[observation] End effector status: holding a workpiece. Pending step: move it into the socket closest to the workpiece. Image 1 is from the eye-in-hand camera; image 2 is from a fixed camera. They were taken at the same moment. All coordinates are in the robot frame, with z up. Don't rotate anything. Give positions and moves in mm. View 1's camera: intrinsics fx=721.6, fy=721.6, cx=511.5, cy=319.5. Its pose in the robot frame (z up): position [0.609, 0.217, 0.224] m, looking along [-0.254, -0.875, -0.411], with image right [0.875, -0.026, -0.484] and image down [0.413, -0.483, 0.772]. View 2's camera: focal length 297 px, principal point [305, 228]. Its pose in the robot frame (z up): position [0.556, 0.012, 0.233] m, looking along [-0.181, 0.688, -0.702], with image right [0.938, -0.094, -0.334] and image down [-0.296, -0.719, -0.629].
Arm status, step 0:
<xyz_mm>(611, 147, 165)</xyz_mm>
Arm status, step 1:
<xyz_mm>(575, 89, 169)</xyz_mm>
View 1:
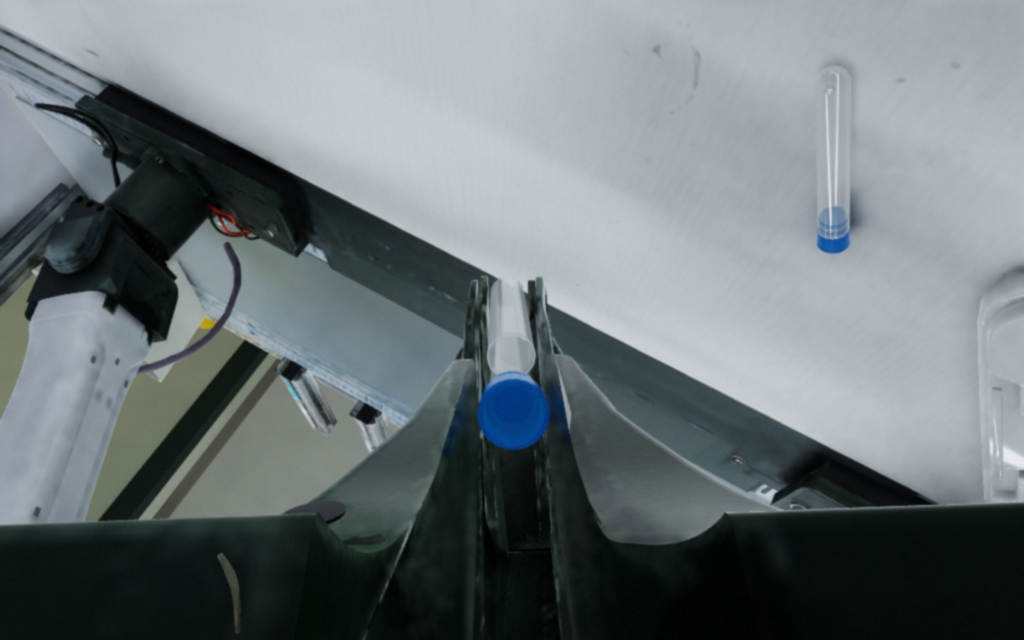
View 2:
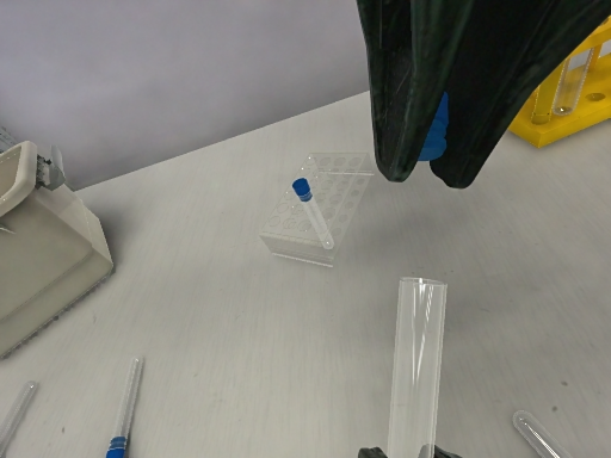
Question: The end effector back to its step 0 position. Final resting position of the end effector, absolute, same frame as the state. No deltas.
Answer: (611, 147, 165)
